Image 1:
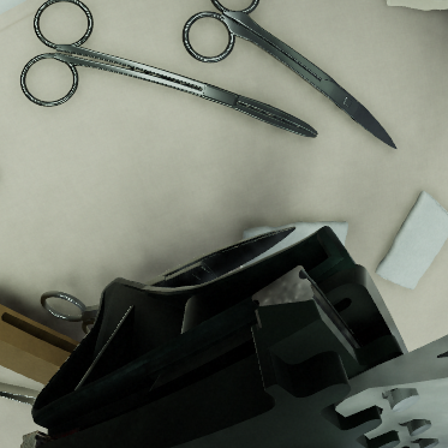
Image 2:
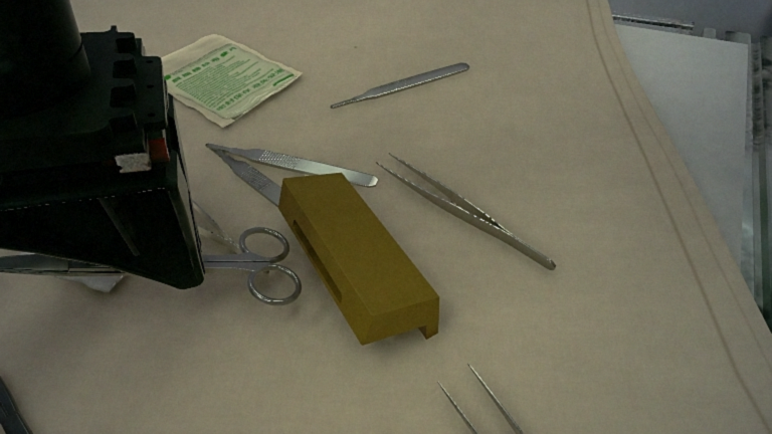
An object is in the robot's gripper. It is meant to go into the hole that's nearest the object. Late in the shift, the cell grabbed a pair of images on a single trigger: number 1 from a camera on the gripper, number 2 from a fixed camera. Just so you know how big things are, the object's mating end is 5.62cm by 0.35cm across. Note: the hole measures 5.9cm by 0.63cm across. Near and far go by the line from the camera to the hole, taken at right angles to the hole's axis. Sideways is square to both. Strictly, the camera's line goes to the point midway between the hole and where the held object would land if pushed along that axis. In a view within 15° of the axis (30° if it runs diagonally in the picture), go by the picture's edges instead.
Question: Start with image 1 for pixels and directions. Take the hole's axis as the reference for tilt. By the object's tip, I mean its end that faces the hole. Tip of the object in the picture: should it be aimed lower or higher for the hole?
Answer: lower

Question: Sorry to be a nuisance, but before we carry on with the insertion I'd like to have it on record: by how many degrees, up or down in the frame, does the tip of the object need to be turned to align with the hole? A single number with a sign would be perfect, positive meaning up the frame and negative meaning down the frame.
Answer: -11°

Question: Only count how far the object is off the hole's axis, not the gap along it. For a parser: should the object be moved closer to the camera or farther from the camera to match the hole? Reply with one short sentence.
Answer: It should be moved closer to the camera.

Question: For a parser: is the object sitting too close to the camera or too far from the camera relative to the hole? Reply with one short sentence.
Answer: It is too far from the camera.
